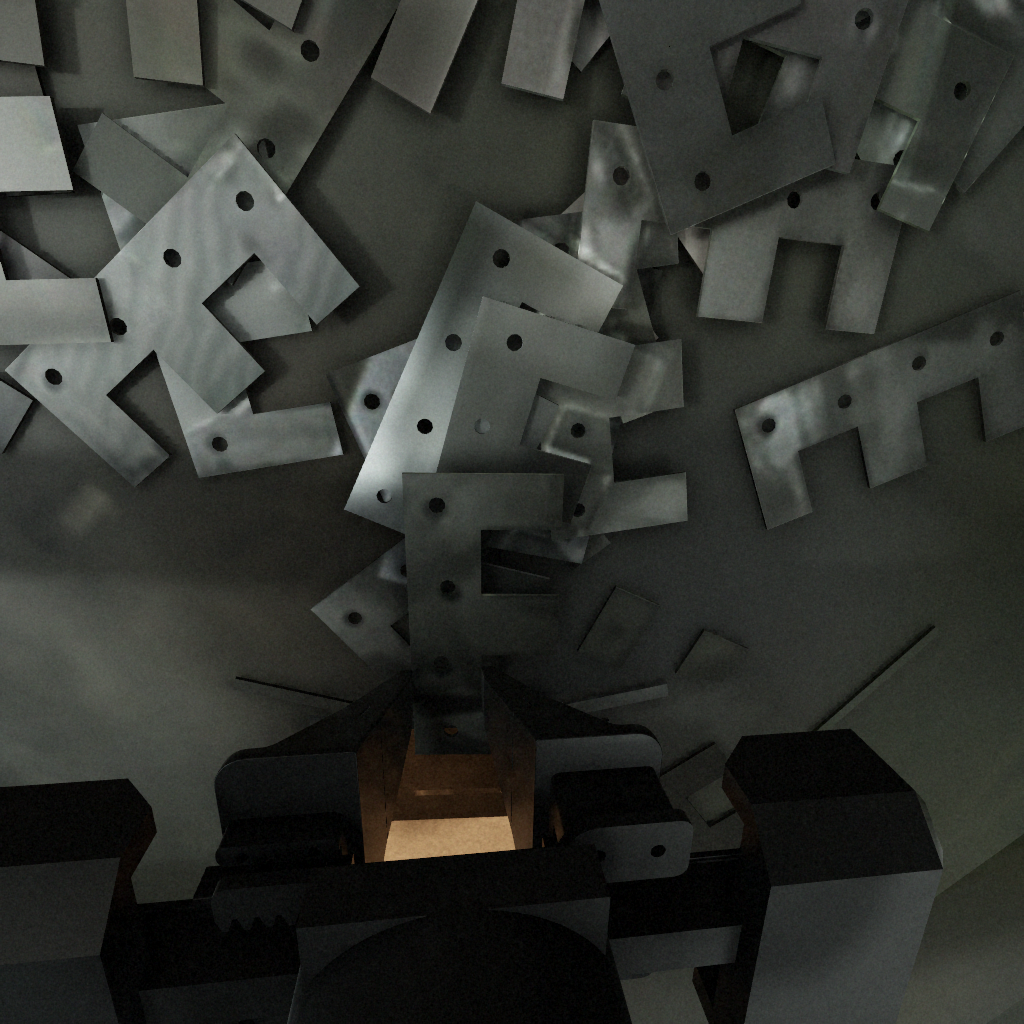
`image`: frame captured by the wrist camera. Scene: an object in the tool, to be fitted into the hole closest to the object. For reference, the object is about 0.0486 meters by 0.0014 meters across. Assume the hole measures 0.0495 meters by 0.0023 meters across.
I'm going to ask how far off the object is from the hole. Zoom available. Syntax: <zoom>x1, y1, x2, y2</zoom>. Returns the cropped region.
<zoom>160, 520, 620, 980</zoom>
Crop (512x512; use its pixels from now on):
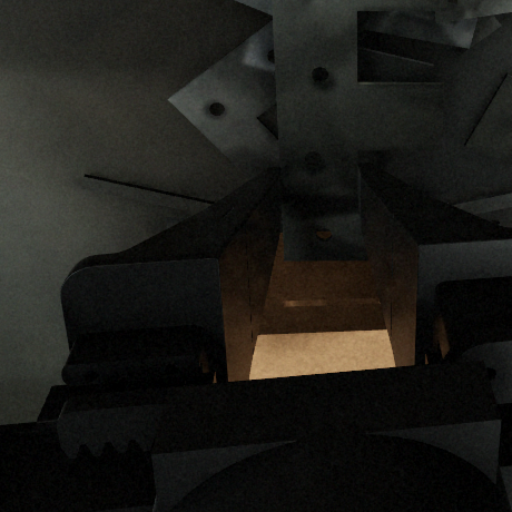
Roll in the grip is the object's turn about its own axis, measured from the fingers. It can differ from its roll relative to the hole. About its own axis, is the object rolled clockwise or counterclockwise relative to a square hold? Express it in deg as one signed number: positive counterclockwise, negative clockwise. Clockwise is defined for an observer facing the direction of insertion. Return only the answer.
-5.8
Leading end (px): (360, 259)
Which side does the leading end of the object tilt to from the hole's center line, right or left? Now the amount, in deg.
0.9 degrees right
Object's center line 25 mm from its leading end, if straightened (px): (361, 193)
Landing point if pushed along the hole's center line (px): (360, 288)
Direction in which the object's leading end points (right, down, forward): [-0.01, 0.95, 0.30]
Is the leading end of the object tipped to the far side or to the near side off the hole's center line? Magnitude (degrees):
1.2 degrees to the near side
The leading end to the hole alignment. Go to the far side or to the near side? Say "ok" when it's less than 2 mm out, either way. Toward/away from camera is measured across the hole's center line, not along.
Near side
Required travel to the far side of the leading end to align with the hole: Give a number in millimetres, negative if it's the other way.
-5.5
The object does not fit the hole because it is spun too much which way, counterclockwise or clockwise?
clockwise
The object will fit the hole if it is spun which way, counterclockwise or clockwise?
counterclockwise
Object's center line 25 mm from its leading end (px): (360, 192)
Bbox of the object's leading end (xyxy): [284, 257, 437, 261]
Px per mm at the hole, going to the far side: 2.5
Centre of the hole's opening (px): (361, 301)
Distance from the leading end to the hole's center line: 5.5 mm
